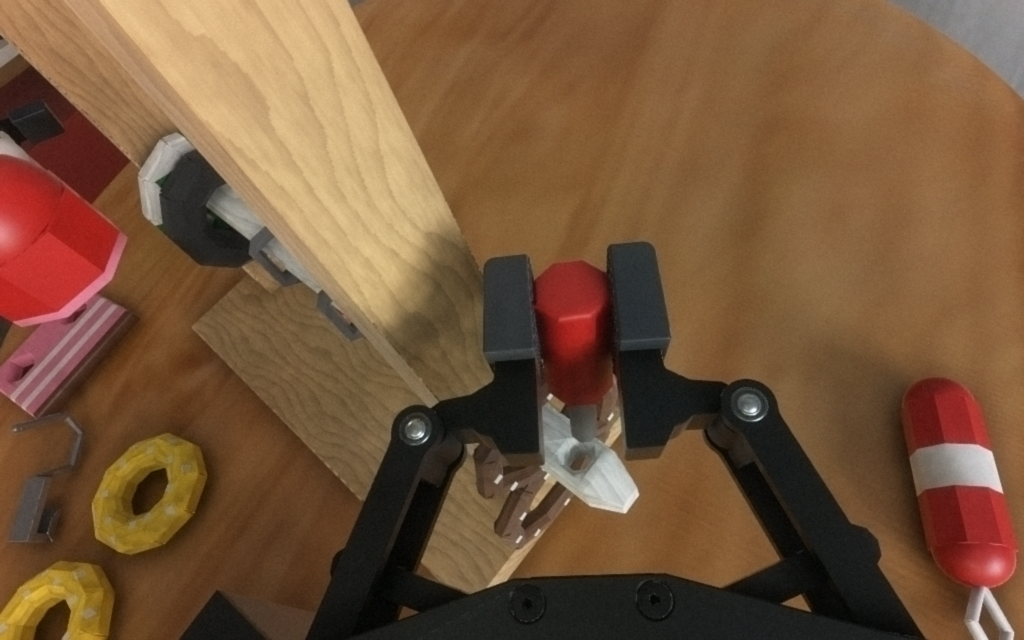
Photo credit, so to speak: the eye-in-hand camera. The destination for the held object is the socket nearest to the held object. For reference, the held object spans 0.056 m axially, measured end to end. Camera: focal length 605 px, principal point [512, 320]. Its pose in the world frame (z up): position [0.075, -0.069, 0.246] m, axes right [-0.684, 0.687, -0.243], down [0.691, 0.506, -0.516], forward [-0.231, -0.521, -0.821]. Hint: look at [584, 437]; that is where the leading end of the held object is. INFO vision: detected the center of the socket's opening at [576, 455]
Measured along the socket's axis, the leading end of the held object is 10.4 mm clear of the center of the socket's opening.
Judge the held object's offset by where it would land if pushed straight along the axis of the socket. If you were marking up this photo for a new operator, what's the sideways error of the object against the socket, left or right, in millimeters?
Right, 3.5 mm
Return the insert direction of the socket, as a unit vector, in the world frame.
[0.00, 0.00, -1.00]
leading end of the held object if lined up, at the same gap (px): [570, 440]
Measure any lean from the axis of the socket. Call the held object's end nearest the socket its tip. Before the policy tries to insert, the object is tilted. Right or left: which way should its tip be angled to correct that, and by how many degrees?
Right, 7 degrees
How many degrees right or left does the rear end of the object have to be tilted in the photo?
7° left.
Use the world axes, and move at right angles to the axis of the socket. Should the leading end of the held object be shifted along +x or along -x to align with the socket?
+x
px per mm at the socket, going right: 4.0
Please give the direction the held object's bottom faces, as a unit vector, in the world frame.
[0.14, -0.02, -0.99]
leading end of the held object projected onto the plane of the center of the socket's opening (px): [590, 452]
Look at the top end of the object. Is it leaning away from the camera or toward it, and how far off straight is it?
Away from the camera, 3 degrees
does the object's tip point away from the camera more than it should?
no
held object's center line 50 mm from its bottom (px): [572, 308]
